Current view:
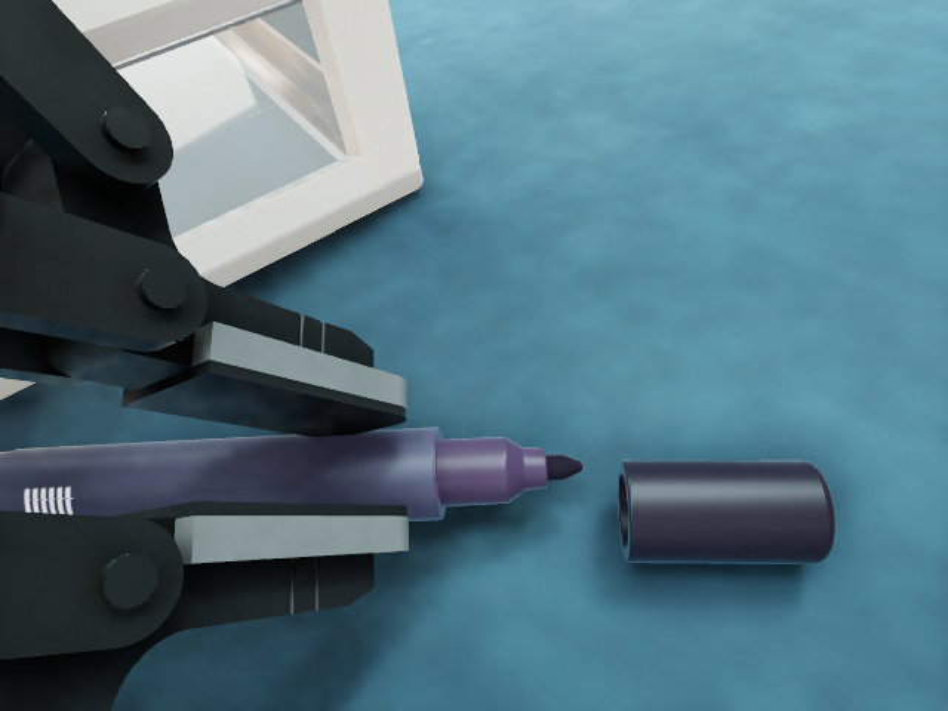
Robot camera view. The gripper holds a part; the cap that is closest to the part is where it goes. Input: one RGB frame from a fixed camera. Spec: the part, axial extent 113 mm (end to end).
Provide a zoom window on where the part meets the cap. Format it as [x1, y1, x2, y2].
[380, 360, 650, 630]
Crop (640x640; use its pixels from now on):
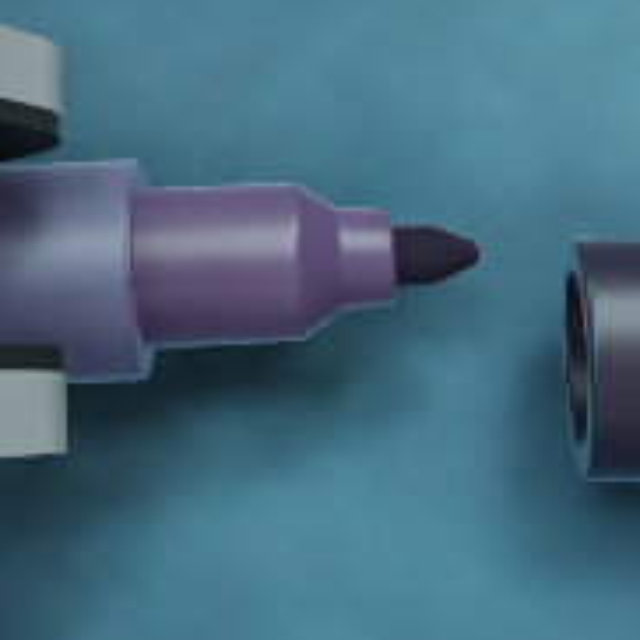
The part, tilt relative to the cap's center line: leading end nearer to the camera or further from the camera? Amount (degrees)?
2 degrees further
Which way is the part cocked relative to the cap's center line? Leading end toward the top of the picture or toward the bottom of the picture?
up
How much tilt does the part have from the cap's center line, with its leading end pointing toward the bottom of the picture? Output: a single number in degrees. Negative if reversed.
-3
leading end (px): [478, 252]
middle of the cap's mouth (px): [575, 357]
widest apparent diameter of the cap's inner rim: 174 px
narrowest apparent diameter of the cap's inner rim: 21 px
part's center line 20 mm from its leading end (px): [215, 264]
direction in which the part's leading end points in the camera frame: [1.00, -0.06, -0.06]
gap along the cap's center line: 6.9 mm
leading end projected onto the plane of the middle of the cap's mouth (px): [572, 251]
